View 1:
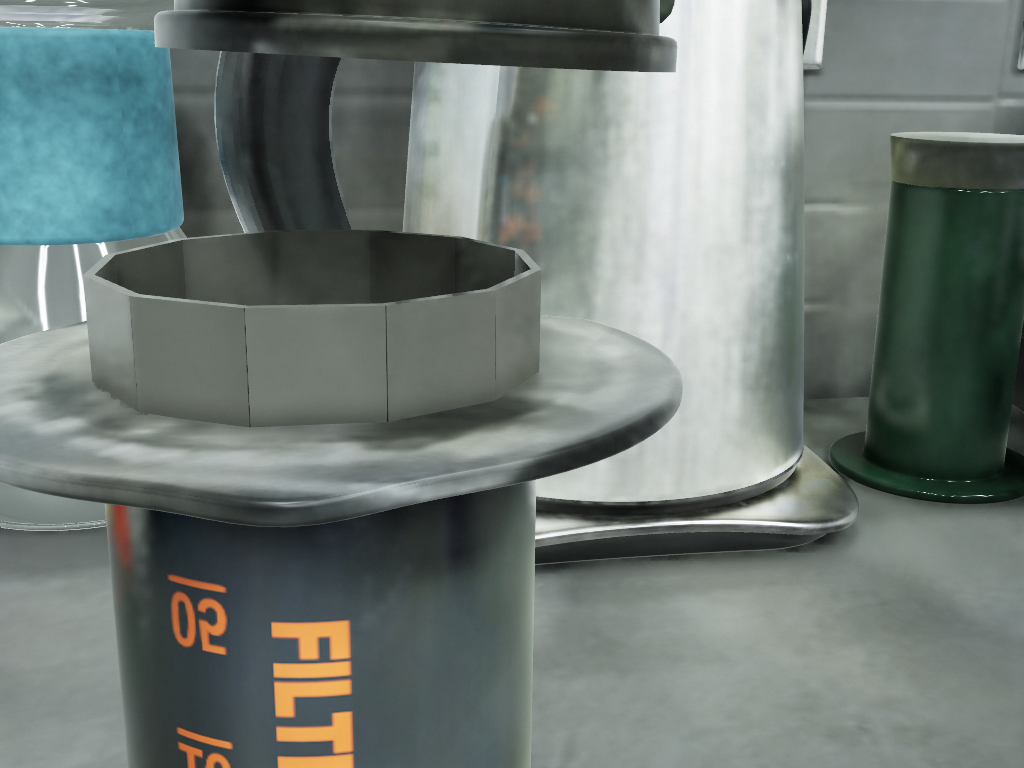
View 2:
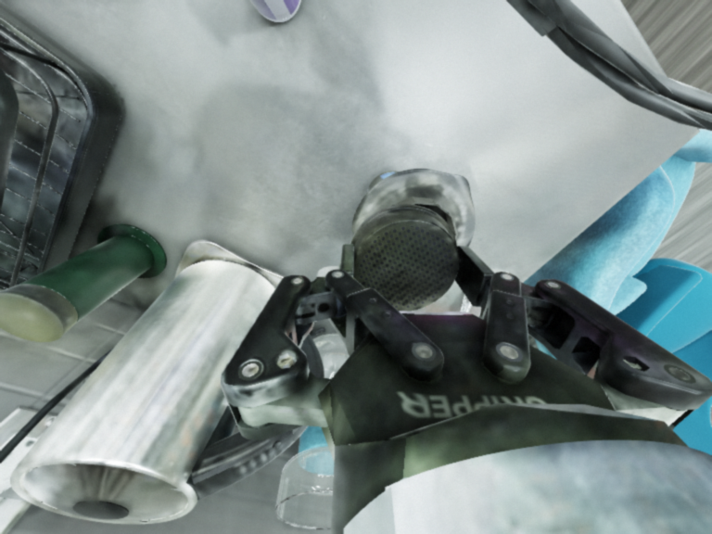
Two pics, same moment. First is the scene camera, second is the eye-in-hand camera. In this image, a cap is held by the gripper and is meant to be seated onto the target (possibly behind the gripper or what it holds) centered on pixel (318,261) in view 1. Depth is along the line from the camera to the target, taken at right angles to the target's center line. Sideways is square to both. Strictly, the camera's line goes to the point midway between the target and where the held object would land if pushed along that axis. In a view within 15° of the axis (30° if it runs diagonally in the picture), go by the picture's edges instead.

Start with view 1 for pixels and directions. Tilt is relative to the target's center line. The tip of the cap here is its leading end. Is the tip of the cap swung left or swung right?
It's swung left.
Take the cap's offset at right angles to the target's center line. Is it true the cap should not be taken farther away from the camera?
Yes
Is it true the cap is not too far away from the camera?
No
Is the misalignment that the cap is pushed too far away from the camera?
Yes
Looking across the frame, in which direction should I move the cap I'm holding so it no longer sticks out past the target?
To the left.
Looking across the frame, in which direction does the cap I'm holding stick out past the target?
To the right.
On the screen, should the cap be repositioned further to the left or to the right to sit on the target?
It should be repositioned further to the left.
